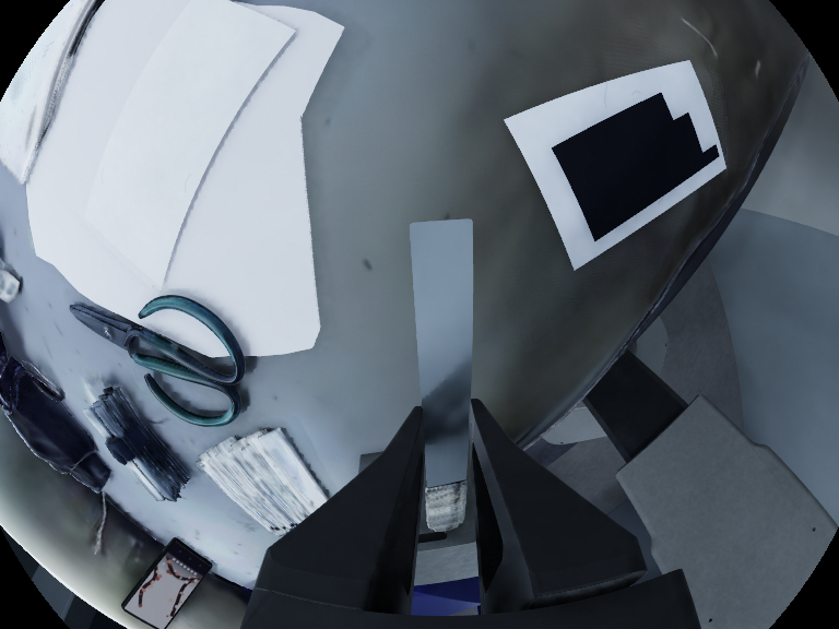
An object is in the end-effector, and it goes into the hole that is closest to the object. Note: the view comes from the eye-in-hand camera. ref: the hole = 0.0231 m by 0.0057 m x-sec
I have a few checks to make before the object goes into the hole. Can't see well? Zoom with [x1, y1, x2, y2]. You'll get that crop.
[360, 430, 500, 570]
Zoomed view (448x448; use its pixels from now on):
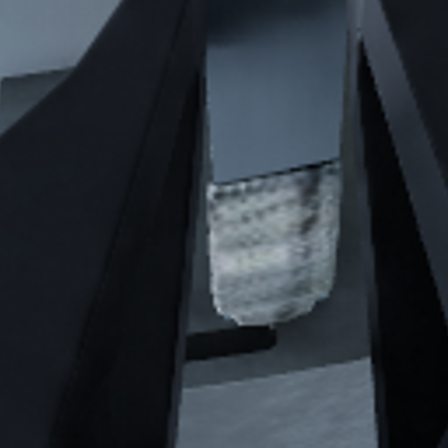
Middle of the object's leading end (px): (274, 317)
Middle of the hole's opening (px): (208, 345)
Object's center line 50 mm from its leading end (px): (275, 143)
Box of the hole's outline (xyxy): [140, 322, 277, 366]
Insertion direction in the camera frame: [0.21, 0.90, 0.39]
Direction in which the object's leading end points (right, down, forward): [0.05, 0.91, 0.40]
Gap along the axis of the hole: 3 mm
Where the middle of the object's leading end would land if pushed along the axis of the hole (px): (277, 326)
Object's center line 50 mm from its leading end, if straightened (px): (214, 145)
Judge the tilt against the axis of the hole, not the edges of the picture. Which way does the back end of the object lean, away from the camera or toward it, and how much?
Toward the camera, 3.3 degrees.
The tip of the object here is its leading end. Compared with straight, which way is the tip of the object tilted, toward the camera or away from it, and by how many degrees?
Away from the camera, 3.3°
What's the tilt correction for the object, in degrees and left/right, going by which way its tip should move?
8.5° right
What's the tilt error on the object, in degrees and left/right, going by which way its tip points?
8.5° left
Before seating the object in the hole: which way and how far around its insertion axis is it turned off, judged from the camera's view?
counterclockwise 7.6°
